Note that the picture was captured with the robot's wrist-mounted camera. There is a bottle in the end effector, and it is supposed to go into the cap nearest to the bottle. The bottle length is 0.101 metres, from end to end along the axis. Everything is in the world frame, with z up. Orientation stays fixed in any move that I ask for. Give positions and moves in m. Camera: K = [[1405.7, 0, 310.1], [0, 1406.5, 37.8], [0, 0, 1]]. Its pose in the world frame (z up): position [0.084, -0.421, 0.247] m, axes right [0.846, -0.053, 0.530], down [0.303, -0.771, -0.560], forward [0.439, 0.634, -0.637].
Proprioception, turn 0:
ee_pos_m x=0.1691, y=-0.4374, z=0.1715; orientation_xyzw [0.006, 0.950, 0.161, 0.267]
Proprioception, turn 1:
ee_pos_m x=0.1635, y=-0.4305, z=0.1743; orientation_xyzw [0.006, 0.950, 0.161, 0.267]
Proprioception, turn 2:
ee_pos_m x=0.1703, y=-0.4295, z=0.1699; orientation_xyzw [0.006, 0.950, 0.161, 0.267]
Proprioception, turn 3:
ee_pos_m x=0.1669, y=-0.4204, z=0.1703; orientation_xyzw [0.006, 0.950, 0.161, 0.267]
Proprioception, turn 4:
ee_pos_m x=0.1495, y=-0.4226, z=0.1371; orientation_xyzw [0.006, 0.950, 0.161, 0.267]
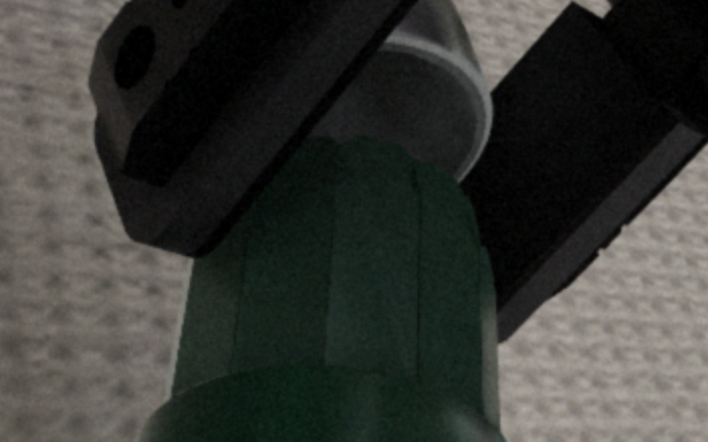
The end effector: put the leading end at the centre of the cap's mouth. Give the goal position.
x=0.1469, y=-0.4148, z=0.1390
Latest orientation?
[0.006, 0.950, 0.161, 0.267]
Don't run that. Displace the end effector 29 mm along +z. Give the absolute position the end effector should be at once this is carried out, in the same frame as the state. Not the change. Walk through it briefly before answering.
Now at x=0.1495, y=-0.4226, z=0.1371
Move by x=0.0000, y=0.0000, z=0.0290
x: 0.1495 + 0.0000 = 0.1495
y: -0.4226 + 0.0000 = -0.4226
z: 0.1371 + 0.0290 = 0.1661
Answer: x=0.1495, y=-0.4226, z=0.1661
